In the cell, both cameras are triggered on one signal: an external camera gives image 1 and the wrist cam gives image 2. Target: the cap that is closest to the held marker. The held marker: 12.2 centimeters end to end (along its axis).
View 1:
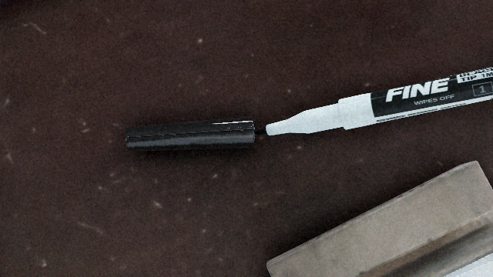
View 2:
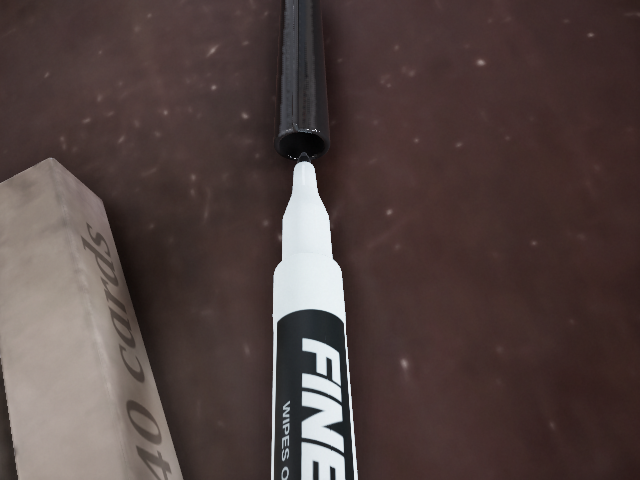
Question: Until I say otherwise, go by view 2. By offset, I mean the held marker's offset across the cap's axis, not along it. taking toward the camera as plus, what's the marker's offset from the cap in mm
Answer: -2.2 mm
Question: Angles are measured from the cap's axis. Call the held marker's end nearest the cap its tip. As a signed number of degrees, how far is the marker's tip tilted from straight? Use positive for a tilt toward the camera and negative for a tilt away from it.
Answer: -20°
